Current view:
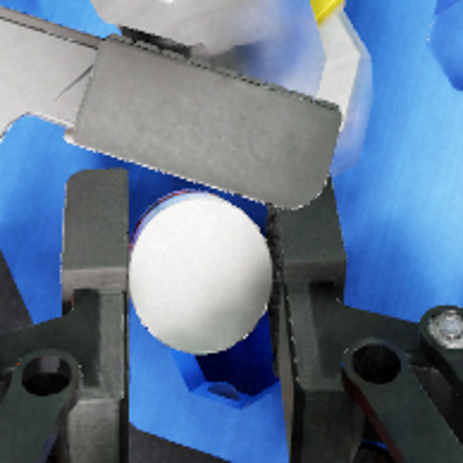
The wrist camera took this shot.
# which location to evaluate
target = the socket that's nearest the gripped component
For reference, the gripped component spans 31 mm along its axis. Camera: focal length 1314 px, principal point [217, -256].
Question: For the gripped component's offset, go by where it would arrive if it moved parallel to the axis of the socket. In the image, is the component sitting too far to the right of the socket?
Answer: No
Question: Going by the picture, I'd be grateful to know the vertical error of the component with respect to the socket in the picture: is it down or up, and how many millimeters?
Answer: Up, 10.8 mm
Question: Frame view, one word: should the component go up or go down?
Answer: down
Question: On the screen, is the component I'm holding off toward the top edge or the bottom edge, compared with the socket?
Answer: top
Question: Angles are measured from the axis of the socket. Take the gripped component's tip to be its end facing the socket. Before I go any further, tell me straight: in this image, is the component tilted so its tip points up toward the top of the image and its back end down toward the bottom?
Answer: Yes
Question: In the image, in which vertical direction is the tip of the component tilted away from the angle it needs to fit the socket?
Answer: Up
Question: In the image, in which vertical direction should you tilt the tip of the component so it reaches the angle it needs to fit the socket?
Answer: Down
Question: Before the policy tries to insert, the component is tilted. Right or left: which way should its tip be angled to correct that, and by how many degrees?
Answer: Right, 10 degrees
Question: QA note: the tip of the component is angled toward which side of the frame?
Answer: Left
